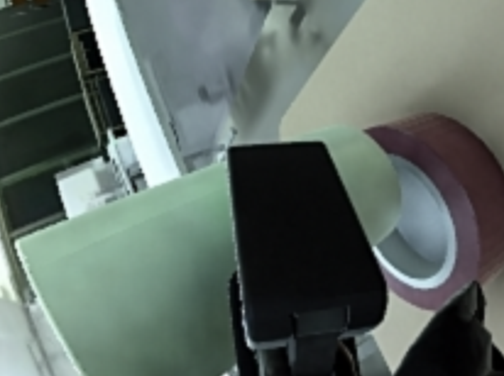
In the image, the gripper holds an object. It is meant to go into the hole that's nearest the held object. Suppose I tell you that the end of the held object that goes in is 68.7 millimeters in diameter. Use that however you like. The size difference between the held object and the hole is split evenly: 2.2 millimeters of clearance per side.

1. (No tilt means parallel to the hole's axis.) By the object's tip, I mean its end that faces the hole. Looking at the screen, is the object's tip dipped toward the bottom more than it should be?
No
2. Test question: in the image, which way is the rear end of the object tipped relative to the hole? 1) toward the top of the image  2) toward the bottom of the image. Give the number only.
2
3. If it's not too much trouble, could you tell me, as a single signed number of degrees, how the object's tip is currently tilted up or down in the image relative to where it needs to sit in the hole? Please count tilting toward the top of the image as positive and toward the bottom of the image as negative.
+6.1°
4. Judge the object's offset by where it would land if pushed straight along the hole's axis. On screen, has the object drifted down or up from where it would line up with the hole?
Up
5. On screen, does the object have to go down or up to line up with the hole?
Down
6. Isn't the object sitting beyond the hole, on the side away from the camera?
No
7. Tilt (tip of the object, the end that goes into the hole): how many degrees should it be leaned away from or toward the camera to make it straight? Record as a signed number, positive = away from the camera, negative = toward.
-8.3°
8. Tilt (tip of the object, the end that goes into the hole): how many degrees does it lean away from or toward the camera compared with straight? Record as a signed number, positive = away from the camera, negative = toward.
8.3°
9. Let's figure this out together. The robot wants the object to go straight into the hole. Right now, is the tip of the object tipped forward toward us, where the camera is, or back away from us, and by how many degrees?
Back away from us, 8.3 degrees.
